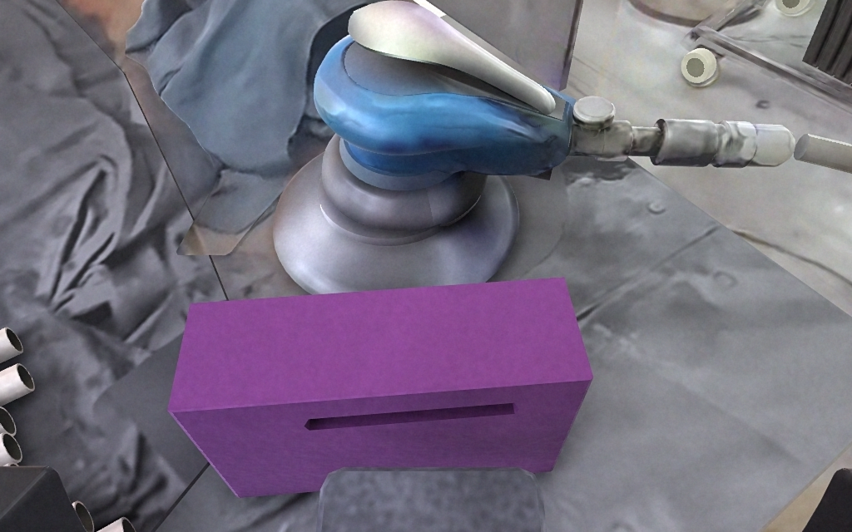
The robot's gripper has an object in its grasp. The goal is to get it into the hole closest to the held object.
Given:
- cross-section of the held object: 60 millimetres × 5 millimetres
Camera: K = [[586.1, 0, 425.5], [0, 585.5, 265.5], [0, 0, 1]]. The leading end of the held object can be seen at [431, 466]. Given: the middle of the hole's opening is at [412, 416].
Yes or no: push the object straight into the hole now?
No. Tilt the object's back end 5 degrees to the right and 3 degrees toward the viewer, pivoting on its leading end. Shift the object 4.1 mm to the left and 2.0 mm toward the viewer. Then guide it straight in.
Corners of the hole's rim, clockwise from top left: [301, 419], [520, 402], [517, 413], [305, 430]
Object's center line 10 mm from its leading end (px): [431, 504]
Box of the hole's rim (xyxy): [301, 402, 520, 430]
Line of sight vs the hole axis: 65 degrees
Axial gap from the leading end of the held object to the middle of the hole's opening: 14.3 mm
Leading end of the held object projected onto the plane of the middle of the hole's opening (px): [426, 418]
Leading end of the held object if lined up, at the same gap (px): [415, 465]
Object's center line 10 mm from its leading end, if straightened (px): [434, 504]
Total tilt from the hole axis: 6 degrees
